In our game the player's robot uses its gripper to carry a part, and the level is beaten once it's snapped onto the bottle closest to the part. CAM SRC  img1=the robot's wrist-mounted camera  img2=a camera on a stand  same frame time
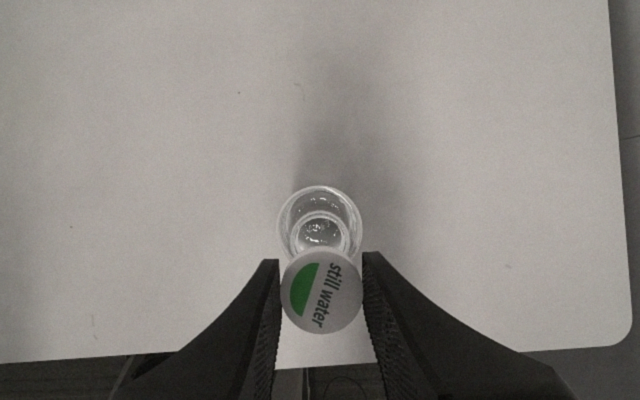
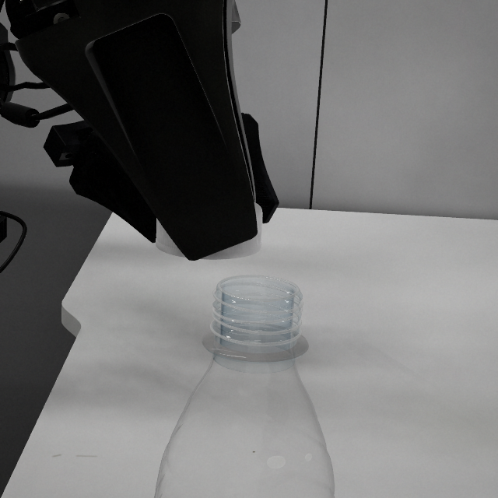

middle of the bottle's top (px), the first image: (320, 242)
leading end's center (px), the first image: (321, 284)
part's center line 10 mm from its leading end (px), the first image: (321, 292)
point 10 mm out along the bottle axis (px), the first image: (320, 245)
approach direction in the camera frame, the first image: [-0.01, 0.01, 1.00]
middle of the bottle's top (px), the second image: (258, 286)
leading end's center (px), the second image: (208, 245)
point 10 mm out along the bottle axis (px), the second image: (260, 254)
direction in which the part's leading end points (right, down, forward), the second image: [-0.03, 0.97, 0.26]
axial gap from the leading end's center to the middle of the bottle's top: 12 mm
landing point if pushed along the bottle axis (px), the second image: (207, 282)
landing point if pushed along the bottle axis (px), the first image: (321, 277)
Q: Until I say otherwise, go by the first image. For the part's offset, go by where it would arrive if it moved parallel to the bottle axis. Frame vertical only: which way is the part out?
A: Toward the bottom
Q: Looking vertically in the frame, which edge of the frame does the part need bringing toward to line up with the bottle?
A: The top edge
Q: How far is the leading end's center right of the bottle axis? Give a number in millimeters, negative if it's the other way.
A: 0
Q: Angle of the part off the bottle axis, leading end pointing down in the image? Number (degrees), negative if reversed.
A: -1.3
